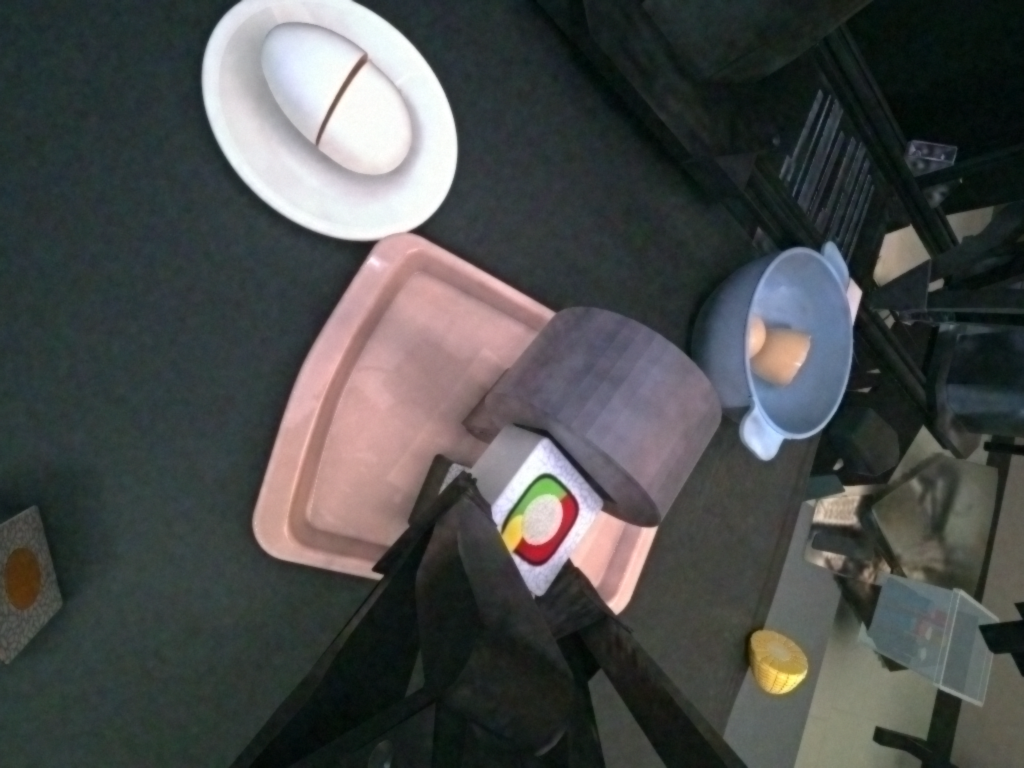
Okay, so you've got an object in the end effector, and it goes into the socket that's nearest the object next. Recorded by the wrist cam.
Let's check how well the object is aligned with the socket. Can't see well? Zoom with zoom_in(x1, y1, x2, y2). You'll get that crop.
zoom_in(450, 330, 680, 560)
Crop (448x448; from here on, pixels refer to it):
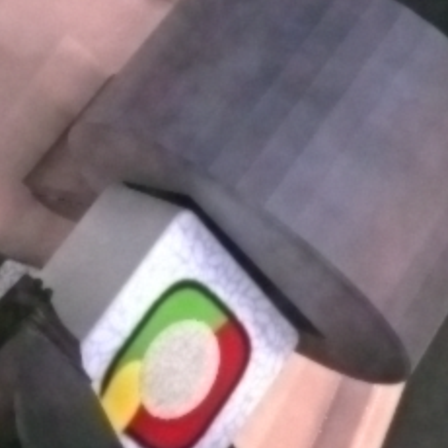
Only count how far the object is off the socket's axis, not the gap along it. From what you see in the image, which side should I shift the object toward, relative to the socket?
The right
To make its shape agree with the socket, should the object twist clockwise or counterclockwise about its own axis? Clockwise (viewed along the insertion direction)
Counterclockwise
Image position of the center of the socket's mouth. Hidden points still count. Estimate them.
(222,259)
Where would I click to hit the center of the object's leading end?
(208,256)
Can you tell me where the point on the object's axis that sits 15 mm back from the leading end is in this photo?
(157,327)
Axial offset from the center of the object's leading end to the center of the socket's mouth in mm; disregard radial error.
1.1 mm
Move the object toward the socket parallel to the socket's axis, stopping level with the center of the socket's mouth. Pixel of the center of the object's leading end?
(212,251)
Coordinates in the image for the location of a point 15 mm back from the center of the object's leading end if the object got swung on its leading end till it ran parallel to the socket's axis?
(157,327)
